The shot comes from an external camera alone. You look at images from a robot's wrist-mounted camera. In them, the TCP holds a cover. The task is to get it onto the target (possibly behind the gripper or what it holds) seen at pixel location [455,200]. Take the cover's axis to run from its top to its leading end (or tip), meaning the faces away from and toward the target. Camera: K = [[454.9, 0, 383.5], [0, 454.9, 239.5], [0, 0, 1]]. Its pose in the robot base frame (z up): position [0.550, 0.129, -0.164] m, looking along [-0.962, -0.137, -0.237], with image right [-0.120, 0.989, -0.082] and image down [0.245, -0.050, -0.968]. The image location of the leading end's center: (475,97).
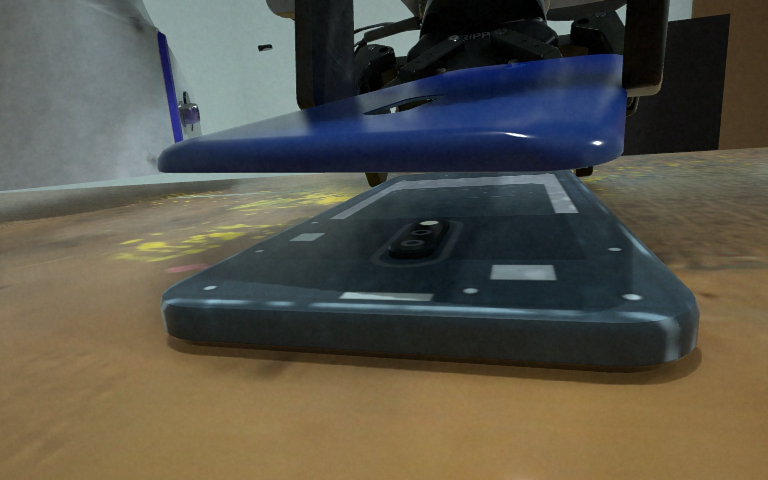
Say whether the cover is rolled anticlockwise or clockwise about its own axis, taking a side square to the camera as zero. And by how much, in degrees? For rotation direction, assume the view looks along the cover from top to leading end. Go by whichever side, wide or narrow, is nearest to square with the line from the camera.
clockwise, 16 deg
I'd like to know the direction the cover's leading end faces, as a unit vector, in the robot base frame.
[-0.14, 0.02, -0.99]
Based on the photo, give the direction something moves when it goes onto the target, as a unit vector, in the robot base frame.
[0.00, 0.00, -1.00]
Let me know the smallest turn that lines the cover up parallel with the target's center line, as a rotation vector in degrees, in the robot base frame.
[-1, -8, 0]
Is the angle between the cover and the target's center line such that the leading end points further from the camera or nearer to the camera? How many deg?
further, 8 deg
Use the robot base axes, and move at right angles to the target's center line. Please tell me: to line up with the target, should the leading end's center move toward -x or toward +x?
+x
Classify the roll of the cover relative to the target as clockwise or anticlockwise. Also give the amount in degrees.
clockwise, 11 deg
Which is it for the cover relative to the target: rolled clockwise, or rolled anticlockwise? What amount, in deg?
clockwise, 11 deg
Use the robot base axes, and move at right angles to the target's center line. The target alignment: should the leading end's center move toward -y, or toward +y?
-y
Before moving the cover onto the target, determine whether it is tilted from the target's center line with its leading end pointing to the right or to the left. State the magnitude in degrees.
right, 1 deg
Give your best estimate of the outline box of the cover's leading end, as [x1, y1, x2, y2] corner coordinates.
[136, 63, 629, 173]
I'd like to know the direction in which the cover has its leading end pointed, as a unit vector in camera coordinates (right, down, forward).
[0.12, 0.92, 0.37]
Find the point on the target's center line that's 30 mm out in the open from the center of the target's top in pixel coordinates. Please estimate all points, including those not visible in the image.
(450,97)
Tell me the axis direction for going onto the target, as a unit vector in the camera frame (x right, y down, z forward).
[0.08, 0.97, 0.24]
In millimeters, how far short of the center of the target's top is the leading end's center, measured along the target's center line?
29.5 mm
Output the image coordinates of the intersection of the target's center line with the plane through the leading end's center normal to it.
(450,99)
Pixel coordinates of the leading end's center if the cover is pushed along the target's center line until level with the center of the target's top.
(479,197)
